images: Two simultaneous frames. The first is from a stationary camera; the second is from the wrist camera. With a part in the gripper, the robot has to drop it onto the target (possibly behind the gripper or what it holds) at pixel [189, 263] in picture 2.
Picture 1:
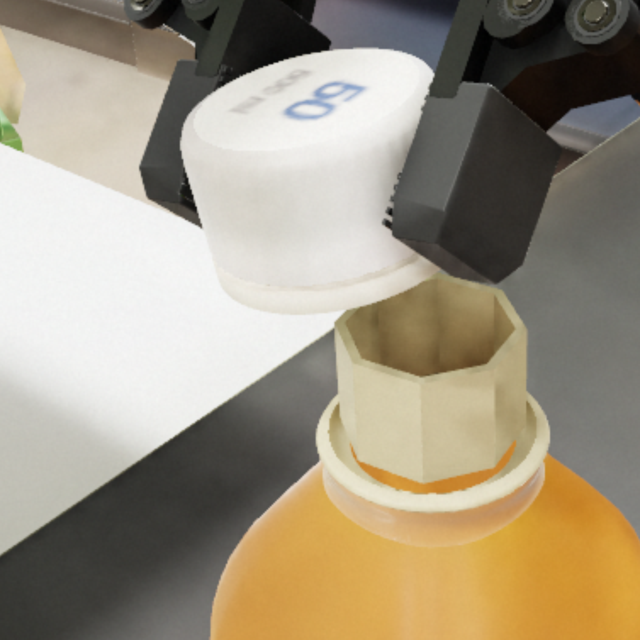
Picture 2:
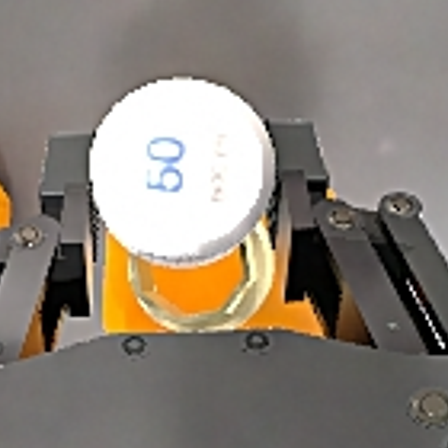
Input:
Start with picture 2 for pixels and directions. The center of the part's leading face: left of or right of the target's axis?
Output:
right
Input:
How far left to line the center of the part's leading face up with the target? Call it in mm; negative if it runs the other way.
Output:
1.4
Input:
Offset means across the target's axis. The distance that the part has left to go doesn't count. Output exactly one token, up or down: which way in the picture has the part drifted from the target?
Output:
up
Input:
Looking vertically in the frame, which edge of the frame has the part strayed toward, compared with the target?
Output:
The top edge
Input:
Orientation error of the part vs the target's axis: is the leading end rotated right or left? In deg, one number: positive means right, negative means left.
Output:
-9
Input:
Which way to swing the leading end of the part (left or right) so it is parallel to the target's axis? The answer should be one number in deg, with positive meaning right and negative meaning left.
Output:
9
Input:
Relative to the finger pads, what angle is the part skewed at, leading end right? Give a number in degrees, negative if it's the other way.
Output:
0
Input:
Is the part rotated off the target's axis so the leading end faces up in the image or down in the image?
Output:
down
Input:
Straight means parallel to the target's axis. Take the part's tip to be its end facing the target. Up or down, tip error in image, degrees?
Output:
Down 4°
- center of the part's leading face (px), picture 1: (343, 245)
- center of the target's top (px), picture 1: (428, 325)
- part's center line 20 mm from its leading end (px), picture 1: (307, 102)
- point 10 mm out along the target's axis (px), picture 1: (427, 264)
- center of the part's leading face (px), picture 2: (181, 184)
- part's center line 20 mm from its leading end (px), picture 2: (182, 166)
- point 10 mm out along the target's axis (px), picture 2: (182, 263)
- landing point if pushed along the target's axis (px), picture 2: (195, 192)
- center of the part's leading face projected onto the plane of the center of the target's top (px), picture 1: (351, 376)
